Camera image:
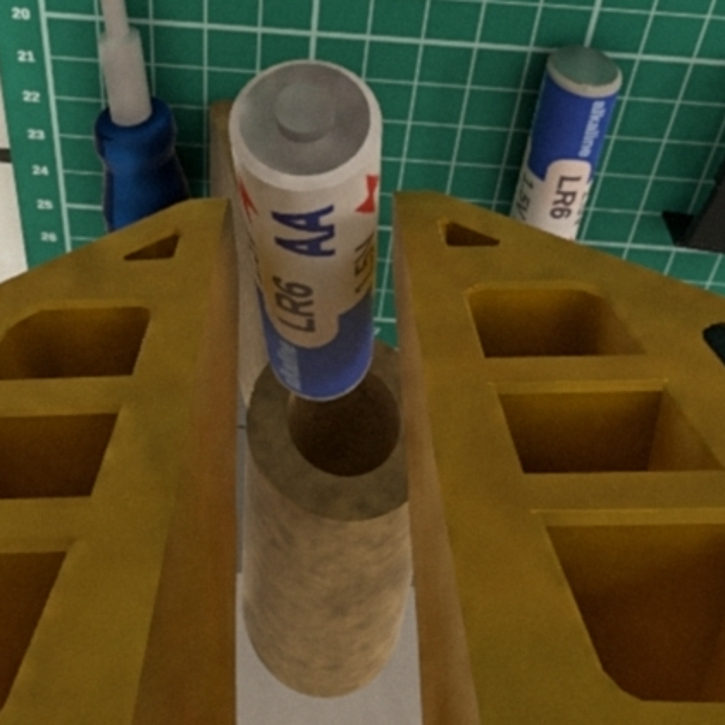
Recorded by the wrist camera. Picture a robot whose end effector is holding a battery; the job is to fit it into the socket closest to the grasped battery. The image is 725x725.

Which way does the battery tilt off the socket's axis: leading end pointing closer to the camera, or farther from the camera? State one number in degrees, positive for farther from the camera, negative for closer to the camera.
+14

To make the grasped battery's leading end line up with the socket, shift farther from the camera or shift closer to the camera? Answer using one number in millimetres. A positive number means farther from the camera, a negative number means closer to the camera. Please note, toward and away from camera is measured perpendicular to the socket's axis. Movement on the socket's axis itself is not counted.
+1.6

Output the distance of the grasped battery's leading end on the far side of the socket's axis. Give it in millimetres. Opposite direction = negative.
-1.6

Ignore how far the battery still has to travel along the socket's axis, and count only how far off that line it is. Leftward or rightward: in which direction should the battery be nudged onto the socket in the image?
Rightward

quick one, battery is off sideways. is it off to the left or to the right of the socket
to the left
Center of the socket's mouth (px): (343, 416)
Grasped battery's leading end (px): (320, 346)
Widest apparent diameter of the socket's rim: 118 px
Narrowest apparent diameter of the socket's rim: 109 px

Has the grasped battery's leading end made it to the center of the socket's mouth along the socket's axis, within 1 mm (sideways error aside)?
No
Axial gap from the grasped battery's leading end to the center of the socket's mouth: 16.2 mm
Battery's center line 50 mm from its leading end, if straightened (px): (350, 12)
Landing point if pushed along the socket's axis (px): (313, 423)
